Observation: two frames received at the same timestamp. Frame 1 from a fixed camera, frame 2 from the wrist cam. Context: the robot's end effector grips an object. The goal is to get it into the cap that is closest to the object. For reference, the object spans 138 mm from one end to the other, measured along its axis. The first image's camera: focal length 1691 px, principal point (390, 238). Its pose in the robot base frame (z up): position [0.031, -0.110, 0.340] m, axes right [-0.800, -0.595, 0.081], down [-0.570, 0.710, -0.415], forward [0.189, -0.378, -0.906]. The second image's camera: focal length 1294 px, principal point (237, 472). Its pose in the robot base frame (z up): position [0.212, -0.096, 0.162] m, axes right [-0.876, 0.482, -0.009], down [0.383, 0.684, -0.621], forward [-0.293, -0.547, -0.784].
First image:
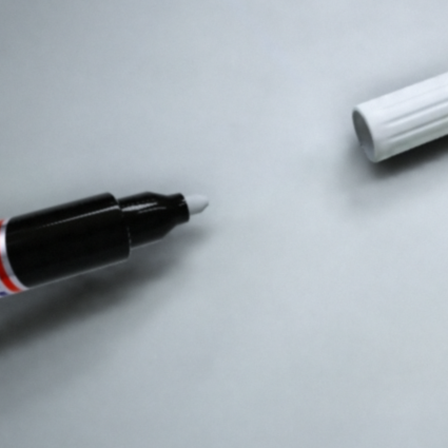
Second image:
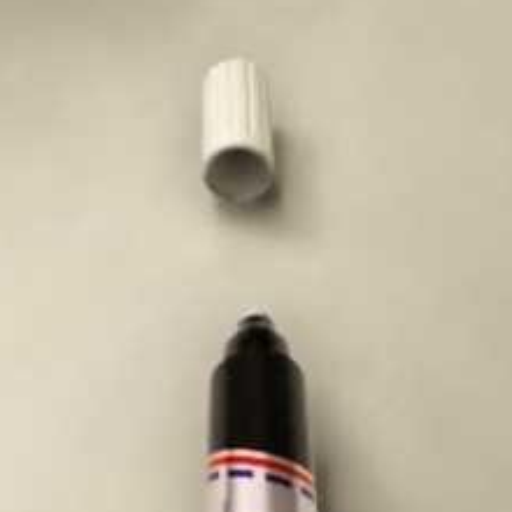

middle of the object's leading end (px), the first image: (208, 200)
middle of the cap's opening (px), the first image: (363, 134)
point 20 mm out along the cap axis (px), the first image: (281, 166)
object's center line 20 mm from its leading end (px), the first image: (121, 224)
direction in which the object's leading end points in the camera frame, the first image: [0.87, -0.27, 0.41]
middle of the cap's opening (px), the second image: (238, 174)
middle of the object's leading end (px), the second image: (255, 311)
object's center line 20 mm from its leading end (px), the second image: (257, 383)
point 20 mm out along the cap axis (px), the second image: (239, 246)
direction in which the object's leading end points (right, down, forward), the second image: [-0.01, -0.65, 0.76]
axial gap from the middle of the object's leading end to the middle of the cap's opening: 38.2 mm
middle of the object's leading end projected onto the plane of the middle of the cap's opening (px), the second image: (250, 165)
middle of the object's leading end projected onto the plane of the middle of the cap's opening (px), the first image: (368, 139)
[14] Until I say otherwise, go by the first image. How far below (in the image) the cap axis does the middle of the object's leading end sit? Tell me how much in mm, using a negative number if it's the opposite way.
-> 1.3
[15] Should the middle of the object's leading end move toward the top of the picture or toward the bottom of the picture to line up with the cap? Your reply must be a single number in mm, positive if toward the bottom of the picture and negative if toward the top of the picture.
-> -1.3
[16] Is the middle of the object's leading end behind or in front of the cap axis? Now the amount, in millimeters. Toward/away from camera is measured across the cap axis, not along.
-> 2.7 mm in front
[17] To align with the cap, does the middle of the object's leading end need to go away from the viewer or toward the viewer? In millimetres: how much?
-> 2.7 mm away
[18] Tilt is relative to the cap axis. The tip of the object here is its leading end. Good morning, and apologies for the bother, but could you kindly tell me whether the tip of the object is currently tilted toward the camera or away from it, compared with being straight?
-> Away
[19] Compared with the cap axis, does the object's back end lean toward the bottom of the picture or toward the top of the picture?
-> up
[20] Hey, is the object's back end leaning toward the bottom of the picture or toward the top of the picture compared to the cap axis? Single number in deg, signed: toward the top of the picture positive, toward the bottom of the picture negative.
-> 5
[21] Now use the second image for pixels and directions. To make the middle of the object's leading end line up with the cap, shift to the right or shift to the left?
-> left
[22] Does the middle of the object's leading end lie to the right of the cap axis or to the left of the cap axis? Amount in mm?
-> 2.4 mm right
